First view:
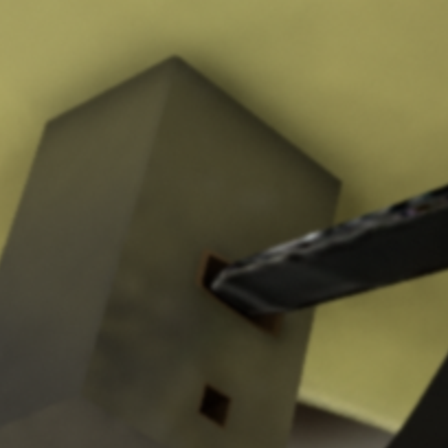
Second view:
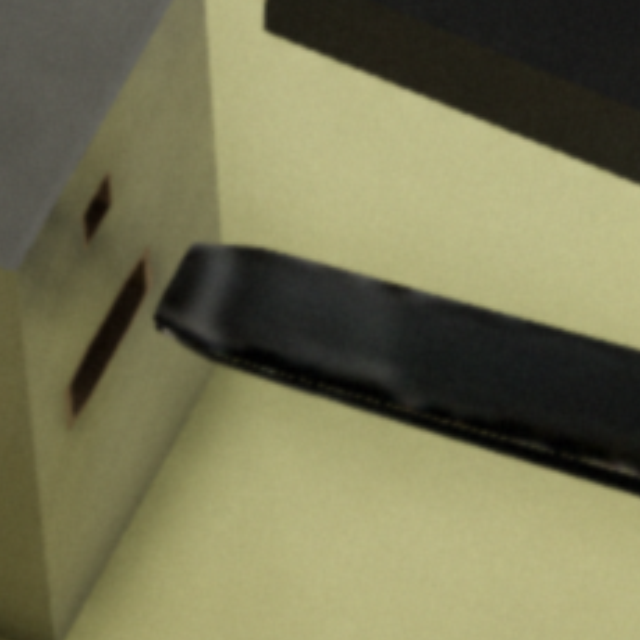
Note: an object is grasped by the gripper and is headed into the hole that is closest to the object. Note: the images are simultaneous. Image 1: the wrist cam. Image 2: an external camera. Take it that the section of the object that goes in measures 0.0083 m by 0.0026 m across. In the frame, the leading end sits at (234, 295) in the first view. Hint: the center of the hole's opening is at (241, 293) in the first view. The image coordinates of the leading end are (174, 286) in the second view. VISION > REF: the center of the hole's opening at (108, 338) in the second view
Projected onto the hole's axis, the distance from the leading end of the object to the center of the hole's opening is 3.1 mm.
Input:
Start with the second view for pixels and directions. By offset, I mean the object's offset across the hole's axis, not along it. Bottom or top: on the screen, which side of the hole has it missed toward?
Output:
top
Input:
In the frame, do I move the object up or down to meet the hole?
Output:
down
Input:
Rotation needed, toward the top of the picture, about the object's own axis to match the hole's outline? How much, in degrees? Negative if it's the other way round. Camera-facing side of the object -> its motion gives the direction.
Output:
1
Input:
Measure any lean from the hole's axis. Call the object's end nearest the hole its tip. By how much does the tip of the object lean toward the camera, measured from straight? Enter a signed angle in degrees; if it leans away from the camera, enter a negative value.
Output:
-6°
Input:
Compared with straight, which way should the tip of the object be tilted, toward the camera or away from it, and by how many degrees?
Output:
Toward the camera, 6°
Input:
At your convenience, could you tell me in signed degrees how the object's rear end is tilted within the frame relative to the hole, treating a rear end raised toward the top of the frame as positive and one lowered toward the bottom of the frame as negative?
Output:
+4°
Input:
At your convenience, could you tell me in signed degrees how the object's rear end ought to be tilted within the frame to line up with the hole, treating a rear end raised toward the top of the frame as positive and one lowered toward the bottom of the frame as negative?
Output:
-4°
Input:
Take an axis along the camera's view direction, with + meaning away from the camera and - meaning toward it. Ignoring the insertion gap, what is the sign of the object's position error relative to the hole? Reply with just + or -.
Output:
-
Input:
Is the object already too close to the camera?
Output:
Yes
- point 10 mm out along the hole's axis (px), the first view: (309, 264)
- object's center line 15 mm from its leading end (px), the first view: (336, 264)
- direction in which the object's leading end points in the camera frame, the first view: [-0.80, 0.25, 0.55]
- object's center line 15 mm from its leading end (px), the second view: (398, 351)
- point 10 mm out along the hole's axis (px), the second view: (258, 393)
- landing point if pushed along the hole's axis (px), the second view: (128, 269)
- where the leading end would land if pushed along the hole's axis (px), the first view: (213, 304)
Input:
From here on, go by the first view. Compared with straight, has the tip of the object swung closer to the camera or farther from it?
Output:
farther
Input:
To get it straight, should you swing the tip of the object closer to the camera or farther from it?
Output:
closer
